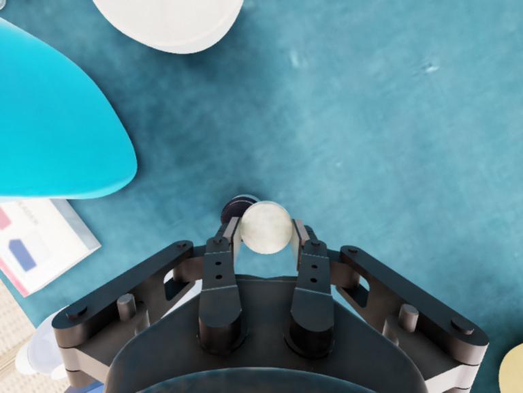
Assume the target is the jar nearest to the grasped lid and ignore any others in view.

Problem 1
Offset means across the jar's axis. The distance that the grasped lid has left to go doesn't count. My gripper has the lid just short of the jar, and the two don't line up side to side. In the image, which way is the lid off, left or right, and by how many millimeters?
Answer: Right, 20.5 mm
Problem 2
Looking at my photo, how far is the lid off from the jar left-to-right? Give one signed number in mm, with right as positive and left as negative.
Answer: +20.5 mm
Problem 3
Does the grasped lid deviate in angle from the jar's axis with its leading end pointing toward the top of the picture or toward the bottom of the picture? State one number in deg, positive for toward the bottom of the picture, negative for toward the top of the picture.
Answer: -4
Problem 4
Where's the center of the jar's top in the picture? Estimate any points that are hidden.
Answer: [241, 222]
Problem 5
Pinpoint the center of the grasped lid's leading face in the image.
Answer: [266, 225]
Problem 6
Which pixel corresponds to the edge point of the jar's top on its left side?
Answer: [220, 222]
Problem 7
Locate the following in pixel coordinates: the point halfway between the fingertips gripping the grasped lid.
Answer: [265, 232]
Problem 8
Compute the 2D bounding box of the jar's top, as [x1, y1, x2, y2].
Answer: [221, 201, 262, 242]
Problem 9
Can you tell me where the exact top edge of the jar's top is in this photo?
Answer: [241, 201]
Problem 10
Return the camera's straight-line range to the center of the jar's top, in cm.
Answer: 16.9 cm
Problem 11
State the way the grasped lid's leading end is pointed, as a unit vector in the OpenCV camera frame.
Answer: [0.03, -0.19, 0.98]
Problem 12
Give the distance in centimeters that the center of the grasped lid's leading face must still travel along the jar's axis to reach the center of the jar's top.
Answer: Unclear at this size: probably 0.10 to 1.90 cm. A closer look would settle it.
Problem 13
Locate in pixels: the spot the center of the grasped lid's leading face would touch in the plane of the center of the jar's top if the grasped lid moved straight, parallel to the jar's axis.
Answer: [266, 223]
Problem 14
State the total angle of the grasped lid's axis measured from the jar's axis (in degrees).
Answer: 4
